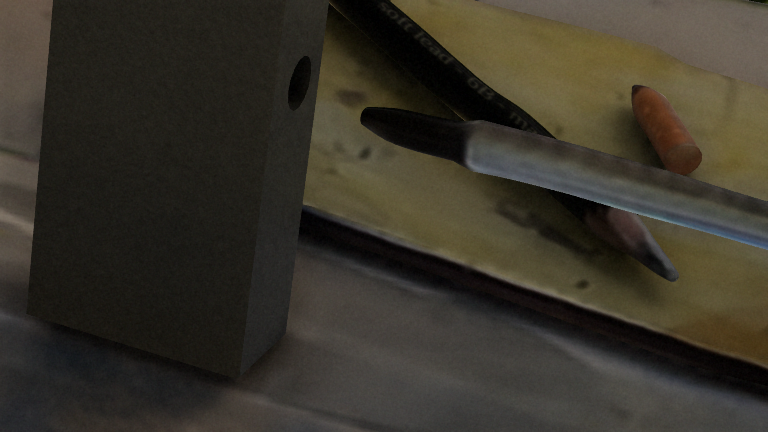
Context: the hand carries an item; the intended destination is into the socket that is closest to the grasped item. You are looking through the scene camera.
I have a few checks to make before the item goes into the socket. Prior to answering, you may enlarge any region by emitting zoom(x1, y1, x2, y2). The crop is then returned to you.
zoom(190, 0, 570, 380)
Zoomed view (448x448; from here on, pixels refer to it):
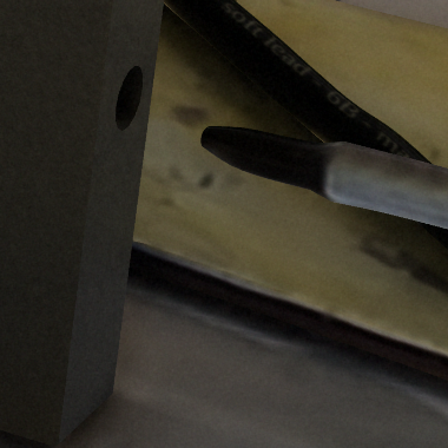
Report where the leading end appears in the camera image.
(203, 136)
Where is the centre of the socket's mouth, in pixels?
(129, 98)
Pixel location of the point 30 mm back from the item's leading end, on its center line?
(373, 183)
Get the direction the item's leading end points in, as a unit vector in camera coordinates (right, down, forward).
[-0.92, -0.26, 0.30]
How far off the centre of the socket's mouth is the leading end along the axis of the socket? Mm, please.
15 mm
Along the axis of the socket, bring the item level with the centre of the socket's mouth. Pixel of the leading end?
(121, 113)
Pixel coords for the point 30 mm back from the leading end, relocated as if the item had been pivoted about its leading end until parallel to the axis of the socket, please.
(374, 183)
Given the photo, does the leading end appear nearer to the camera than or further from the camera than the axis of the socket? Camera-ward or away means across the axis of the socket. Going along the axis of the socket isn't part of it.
Nearer
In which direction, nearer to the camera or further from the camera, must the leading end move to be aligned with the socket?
Further
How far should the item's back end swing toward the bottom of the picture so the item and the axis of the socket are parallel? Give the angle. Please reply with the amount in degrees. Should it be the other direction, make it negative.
0
